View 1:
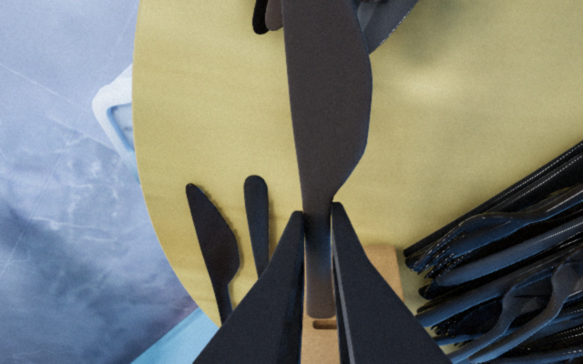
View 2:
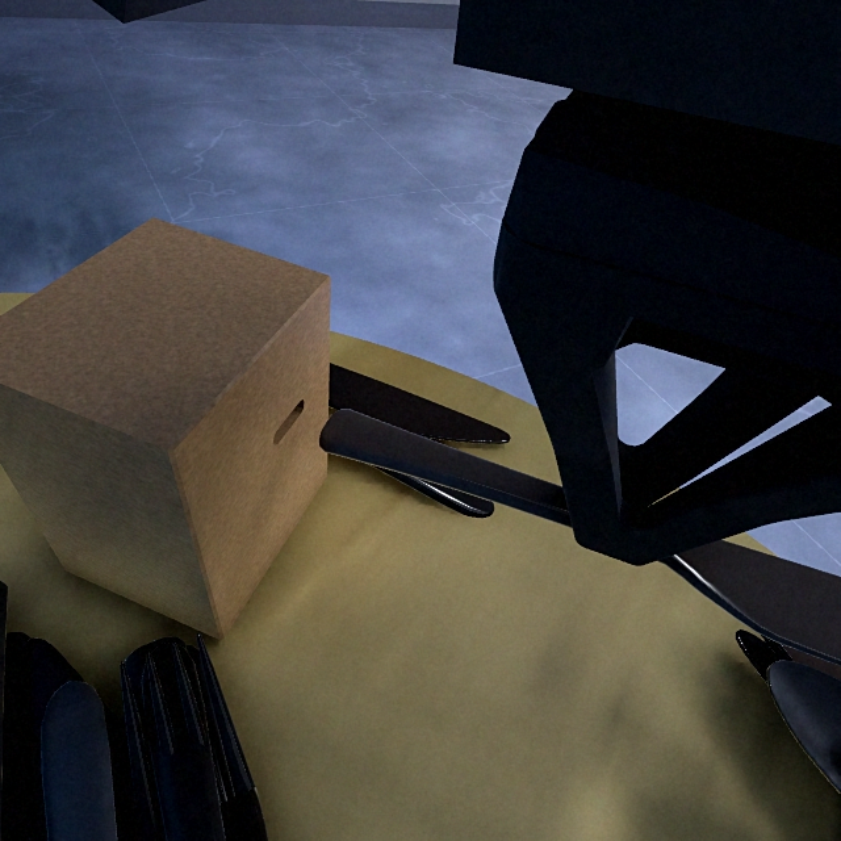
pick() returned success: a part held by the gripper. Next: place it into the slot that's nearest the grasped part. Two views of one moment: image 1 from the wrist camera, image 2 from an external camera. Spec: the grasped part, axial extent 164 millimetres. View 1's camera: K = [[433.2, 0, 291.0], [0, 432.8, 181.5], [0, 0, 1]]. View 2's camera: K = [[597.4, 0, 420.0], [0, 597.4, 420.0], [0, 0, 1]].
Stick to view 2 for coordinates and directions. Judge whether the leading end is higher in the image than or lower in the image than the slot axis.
Higher
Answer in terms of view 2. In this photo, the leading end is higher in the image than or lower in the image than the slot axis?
Higher
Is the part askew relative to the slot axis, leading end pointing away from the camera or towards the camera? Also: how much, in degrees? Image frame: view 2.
Away, 2°
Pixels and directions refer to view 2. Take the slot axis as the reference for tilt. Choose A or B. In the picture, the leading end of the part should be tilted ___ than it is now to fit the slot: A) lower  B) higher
B
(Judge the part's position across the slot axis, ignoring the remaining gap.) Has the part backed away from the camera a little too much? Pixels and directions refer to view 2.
Yes
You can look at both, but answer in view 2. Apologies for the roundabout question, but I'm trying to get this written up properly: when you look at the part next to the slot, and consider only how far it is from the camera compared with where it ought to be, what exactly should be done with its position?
Move it closer to the camera
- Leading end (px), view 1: (321, 314)
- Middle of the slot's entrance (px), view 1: (328, 324)
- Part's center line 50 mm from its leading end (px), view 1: (319, 250)
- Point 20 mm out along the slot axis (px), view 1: (327, 301)
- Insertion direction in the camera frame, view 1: [0.07, 0.72, 0.69]
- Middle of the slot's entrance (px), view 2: (289, 421)
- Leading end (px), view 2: (327, 426)
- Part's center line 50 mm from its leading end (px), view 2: (529, 495)
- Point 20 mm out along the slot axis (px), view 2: (366, 450)
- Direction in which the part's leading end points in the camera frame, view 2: [-0.93, -0.31, 0.19]
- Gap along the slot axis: 8.6 mm
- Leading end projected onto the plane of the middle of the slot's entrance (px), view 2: (295, 414)
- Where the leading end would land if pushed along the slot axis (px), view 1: (321, 324)
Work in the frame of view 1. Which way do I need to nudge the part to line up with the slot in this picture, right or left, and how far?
Right, 2.9 mm
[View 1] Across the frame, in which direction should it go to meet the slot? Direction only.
right
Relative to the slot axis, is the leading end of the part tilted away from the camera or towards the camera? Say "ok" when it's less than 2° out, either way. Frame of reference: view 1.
Away
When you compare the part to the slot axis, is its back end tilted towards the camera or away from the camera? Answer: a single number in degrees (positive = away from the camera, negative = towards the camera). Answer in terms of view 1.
-3
